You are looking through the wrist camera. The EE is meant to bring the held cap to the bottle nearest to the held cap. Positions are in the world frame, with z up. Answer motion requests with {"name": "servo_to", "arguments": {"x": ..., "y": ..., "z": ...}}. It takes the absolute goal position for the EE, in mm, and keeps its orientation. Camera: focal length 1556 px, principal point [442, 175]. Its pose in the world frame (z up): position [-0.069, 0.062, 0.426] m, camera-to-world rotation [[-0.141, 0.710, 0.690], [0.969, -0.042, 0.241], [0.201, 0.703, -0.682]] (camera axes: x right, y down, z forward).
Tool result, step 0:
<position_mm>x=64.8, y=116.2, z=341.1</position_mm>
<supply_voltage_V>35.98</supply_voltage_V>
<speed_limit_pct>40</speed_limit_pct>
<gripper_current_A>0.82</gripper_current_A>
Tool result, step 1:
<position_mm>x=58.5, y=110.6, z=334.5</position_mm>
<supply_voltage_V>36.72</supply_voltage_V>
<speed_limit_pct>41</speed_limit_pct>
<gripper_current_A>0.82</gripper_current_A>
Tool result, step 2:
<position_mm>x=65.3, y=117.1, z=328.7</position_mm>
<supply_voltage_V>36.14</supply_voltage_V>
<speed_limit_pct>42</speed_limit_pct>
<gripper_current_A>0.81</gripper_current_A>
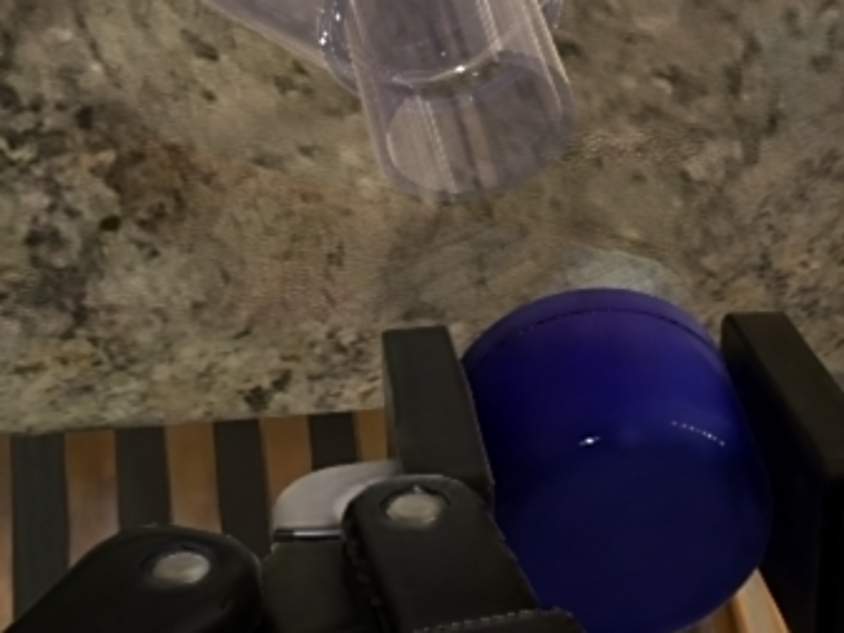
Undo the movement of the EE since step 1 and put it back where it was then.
{"name": "servo_to", "arguments": {"x": 58.5, "y": 110.6, "z": 334.5}}
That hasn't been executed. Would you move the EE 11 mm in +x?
{"name": "servo_to", "arguments": {"x": 76.3, "y": 117.1, "z": 328.7}}
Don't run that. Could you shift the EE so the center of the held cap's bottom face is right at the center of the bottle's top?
{"name": "servo_to", "arguments": {"x": 59.6, "y": 112.3, "z": 290.9}}
